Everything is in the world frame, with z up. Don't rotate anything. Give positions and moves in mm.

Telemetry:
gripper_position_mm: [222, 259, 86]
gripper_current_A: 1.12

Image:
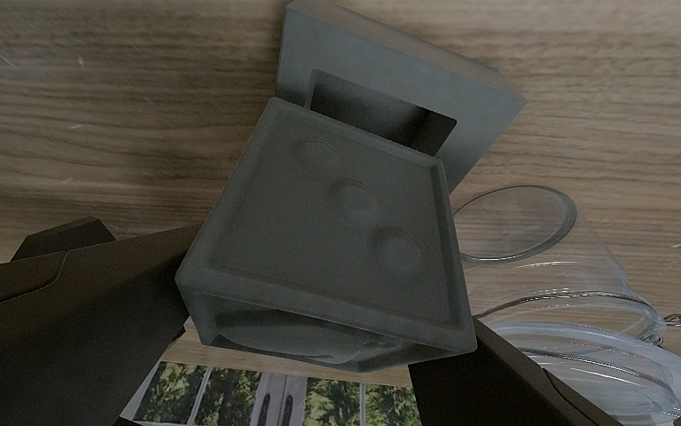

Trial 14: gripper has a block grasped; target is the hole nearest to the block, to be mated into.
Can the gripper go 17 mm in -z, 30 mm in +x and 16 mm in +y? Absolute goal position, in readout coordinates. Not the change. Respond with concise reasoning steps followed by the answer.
Now at [222, 259, 86]
Move by [30, 16, -17]
x: 222 + 30 = 252
y: 259 + 16 = 275
z: 86 - 17 = 69
=> [252, 275, 69]

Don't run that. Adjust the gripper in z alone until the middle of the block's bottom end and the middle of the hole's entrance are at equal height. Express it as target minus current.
[0, 0, -21]
